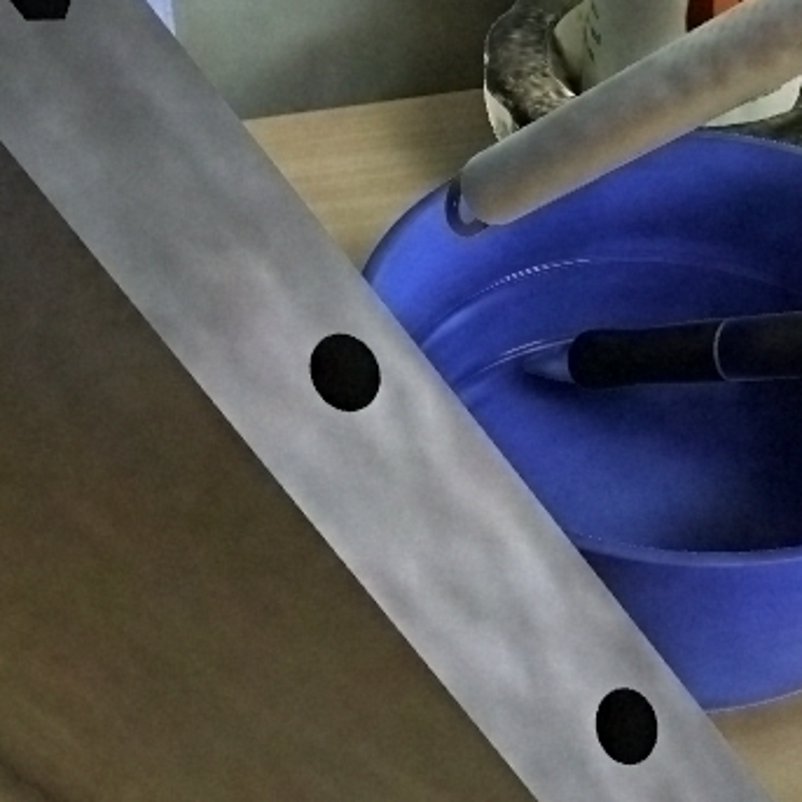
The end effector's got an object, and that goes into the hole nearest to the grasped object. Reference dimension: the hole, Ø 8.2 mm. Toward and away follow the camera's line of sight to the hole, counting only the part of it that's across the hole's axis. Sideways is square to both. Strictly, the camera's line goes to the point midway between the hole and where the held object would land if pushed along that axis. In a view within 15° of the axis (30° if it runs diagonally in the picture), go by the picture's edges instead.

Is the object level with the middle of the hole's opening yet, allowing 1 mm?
no

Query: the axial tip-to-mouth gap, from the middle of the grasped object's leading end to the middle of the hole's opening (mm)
29.3 mm

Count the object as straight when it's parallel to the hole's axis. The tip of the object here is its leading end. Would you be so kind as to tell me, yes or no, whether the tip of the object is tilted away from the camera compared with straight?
No

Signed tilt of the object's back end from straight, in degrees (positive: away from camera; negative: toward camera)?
+5°

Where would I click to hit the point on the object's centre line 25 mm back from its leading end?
(680, 87)

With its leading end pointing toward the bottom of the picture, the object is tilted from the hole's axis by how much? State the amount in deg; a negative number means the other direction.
-4

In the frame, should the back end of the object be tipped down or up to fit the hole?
up

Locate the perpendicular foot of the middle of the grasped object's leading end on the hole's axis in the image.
(517, 272)

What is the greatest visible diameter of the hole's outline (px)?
81 px

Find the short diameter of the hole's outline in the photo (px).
67 px

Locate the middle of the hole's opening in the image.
(345, 372)

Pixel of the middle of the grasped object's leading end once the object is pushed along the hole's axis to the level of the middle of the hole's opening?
(285, 324)

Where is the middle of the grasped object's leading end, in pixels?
(447, 213)

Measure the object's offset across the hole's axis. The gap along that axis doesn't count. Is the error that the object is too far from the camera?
No

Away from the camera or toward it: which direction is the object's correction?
Away from the camera.
